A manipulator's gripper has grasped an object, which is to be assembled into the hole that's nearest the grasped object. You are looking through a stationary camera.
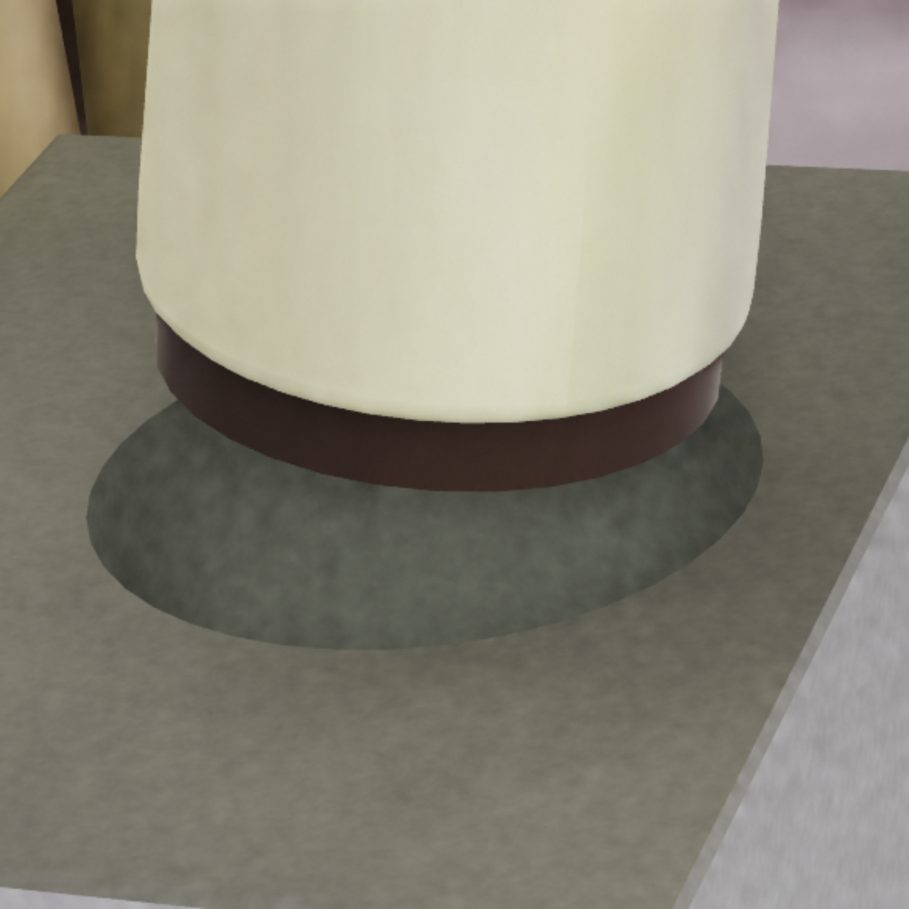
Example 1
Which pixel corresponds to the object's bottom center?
(437, 358)
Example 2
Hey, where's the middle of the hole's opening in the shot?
(422, 477)
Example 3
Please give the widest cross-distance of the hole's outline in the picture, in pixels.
676 px
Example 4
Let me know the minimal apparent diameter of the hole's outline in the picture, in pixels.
316 px
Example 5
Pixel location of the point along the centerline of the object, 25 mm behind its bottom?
(461, 18)
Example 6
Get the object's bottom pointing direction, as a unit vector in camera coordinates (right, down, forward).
[-0.05, 0.85, 0.52]
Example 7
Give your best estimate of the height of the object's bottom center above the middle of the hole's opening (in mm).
9.6 mm
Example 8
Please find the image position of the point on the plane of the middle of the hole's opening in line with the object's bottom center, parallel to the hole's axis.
(451, 480)
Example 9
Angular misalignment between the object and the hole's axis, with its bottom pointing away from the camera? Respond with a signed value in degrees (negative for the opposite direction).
0
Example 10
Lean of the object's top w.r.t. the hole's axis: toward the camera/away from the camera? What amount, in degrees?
0 degrees
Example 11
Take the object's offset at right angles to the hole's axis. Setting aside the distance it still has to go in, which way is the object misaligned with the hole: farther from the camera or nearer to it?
Nearer
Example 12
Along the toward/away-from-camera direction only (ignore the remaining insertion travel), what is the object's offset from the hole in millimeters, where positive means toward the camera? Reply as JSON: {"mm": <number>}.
{"mm": 1.0}
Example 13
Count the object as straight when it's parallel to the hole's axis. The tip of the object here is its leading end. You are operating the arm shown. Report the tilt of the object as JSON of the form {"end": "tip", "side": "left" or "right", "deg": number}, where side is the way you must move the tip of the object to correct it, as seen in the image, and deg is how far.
{"end": "tip", "side": "right", "deg": 9}
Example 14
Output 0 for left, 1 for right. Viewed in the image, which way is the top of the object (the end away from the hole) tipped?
1
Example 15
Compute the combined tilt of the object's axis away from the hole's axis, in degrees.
9 degrees
